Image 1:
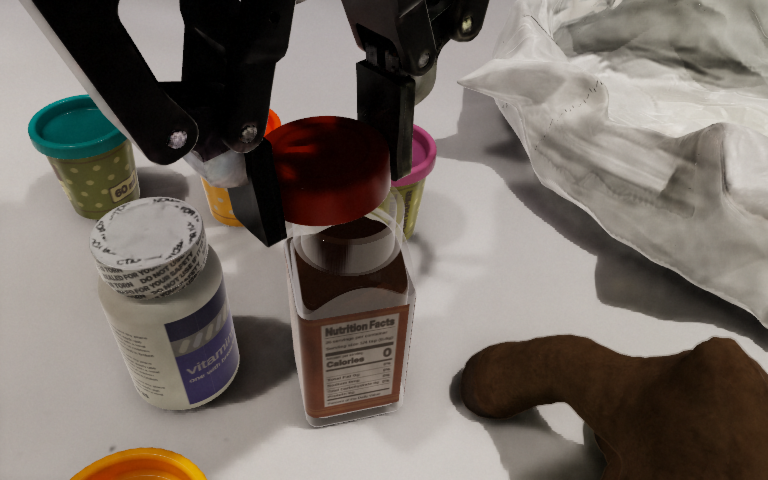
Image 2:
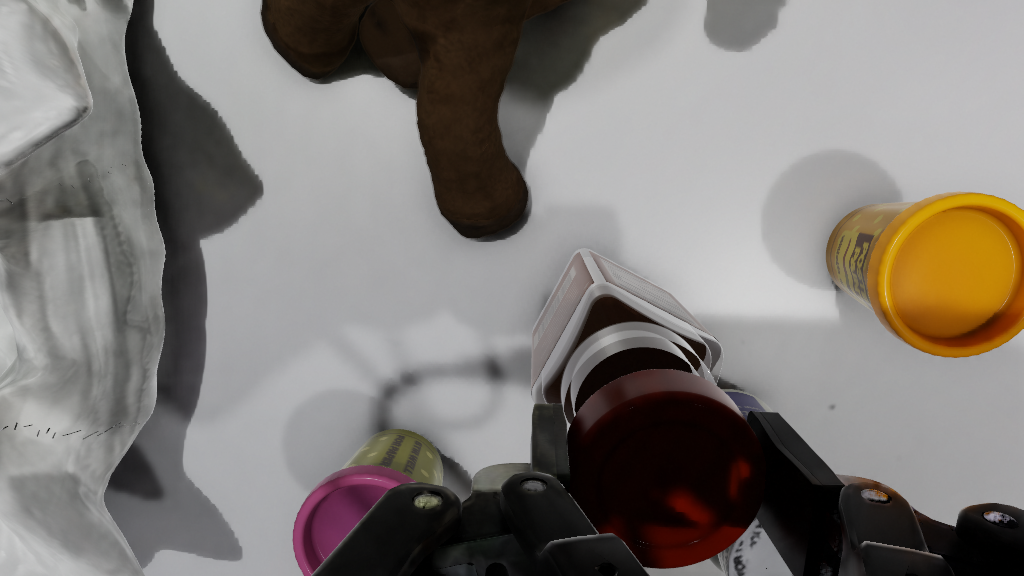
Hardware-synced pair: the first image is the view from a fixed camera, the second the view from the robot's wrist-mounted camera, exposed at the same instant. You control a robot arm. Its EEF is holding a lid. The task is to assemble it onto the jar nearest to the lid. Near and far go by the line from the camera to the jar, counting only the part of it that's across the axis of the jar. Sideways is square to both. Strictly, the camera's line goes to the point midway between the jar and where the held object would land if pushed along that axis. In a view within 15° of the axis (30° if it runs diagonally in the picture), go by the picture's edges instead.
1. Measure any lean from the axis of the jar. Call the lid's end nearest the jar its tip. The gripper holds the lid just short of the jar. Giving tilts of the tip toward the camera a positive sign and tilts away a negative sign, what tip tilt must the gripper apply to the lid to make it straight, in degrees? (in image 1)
-2.8°

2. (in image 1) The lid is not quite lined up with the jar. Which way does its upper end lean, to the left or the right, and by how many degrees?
To the left, 3.8°

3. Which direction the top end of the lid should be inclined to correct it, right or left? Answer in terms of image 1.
It should be inclined to the right.

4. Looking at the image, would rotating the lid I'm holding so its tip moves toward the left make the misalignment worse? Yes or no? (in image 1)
No

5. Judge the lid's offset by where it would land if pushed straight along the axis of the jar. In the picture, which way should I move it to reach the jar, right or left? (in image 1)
right

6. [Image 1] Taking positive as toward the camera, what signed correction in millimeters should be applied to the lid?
+5.0 mm

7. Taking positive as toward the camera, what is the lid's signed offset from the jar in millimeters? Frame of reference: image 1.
-5.0 mm

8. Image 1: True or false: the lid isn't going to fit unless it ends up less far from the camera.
True
